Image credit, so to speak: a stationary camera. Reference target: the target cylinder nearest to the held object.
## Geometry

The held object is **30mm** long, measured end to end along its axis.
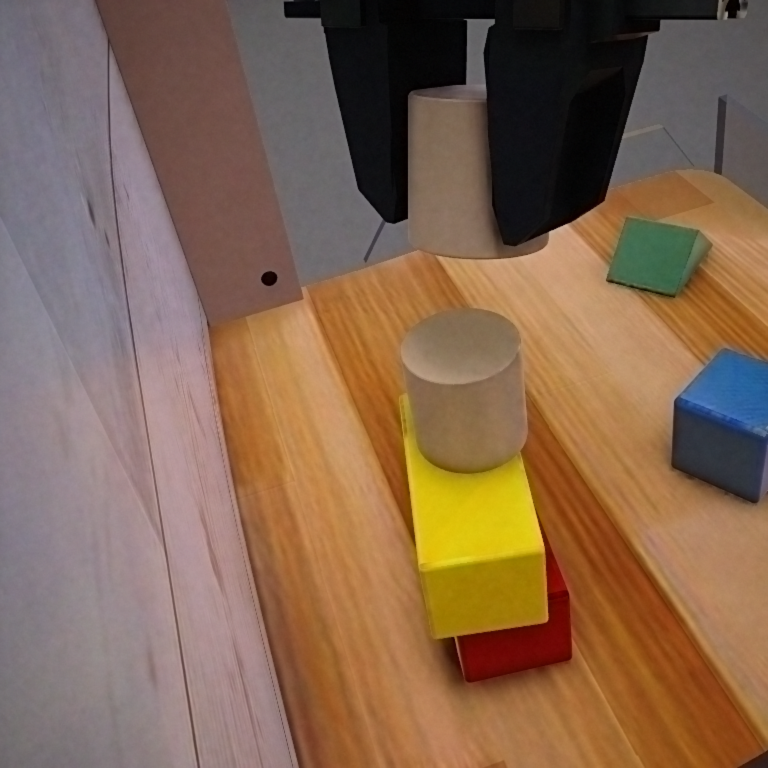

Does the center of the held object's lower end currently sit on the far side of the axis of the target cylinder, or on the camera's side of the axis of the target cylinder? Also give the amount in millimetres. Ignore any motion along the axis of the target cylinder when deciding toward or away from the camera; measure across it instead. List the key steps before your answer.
Leading end at [477, 241], target cylinder at [459, 343]
Gap along the axis ≈ 29.3 mm
Pushed straight on, it lands at [489, 350]
Its miss has a component of 10.6 px towards the camera
Scale that way ≈ 2.7 px/mm
Offset = 10.6 / 2.7 = 3.9 mm
Answer: camera's side, 3.9 mm
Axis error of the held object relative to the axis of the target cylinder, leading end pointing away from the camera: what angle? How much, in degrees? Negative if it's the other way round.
-17
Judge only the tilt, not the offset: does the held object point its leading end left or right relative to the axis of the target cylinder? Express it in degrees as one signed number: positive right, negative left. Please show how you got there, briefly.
Leading end at [477, 241]
30 mm back along its center line: [482, 91]
If it were straight, that would be at [463, 105]
The difference has a component of 21.6 px right
At about 5.26 px/mm, that's 21.6 / 5.26 = 4.1 mm
Its top leans asin(4.1 / 30) = 8° that way, so its leading end points left
Answer: -8
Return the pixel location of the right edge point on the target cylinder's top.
[521, 335]
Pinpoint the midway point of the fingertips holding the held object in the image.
[474, 214]
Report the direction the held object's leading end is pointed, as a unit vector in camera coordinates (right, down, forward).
[0.01, 0.92, 0.40]
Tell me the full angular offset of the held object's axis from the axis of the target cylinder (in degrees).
19°
